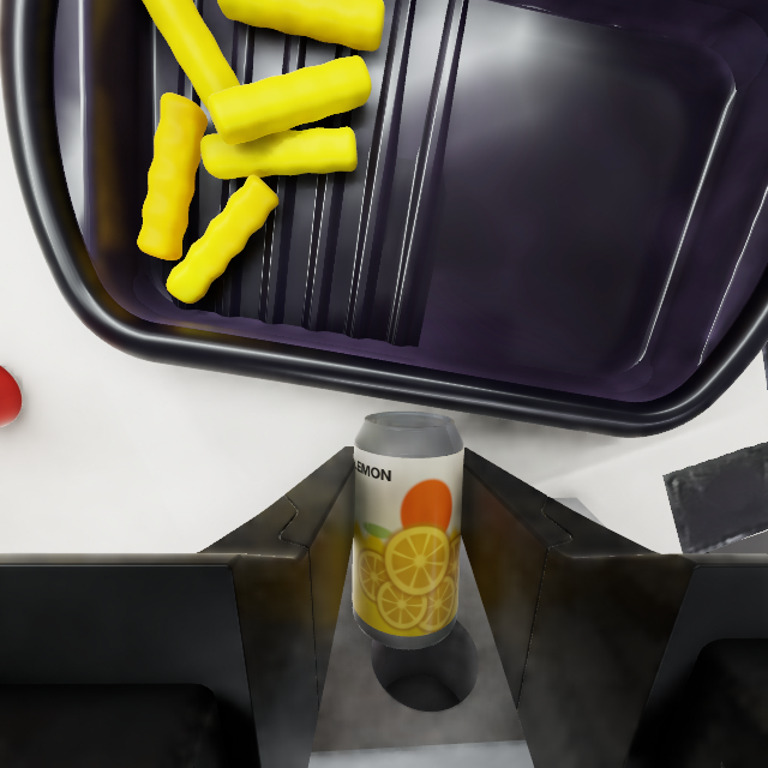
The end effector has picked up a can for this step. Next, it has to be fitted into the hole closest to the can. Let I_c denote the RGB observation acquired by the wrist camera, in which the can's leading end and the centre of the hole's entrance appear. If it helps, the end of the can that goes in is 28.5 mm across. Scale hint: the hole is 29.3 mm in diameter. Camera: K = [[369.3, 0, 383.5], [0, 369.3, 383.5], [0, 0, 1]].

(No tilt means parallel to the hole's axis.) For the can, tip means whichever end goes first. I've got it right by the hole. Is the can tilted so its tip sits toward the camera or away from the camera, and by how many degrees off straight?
Tip toward the camera, 10°
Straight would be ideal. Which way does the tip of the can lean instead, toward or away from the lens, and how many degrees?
Toward the lens, 10°
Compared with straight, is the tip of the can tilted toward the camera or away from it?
The tip is tilted 10° toward the camera.
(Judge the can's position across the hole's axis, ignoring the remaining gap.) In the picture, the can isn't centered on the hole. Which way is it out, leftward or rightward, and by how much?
Leftward, 5.7 mm
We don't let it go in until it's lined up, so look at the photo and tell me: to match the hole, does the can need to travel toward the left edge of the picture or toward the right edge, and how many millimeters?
Toward the right edge, 5.7 mm
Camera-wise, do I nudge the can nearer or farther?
nearer
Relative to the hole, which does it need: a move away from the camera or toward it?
toward
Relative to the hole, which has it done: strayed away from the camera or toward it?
away
